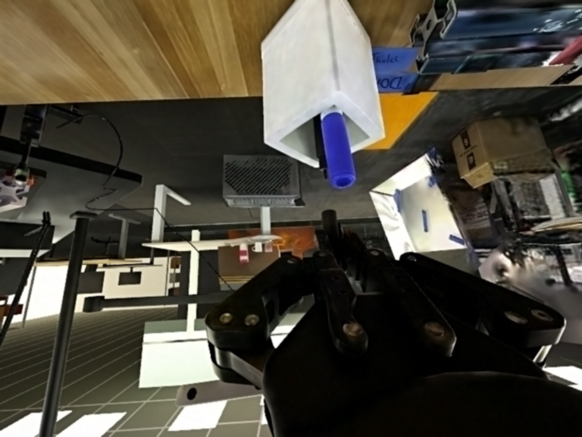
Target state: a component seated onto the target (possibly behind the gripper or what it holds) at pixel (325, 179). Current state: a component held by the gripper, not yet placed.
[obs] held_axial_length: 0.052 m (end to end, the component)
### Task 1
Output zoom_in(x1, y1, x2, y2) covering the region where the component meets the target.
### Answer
zoom_in(270, 170, 370, 270)
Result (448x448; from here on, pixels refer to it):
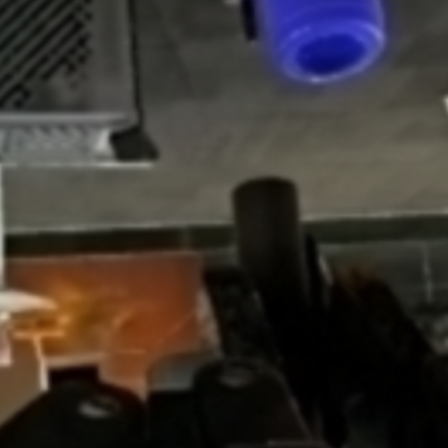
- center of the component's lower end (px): (264, 190)
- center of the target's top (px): (251, 41)
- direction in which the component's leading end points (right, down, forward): [-0.02, -0.92, 0.39]
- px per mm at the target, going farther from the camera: 2.0
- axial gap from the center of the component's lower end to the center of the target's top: 30.1 mm
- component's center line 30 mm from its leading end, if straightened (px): (278, 349)
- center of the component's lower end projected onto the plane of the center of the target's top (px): (250, 41)
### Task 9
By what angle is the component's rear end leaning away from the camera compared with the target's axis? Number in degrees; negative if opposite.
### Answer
-10.3
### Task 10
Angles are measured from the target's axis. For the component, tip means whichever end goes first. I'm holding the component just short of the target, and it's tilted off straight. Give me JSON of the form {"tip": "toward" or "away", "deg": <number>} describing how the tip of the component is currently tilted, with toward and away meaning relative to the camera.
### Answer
{"tip": "away", "deg": 10.3}
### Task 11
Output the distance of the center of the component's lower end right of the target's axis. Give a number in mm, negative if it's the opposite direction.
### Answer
-0.1
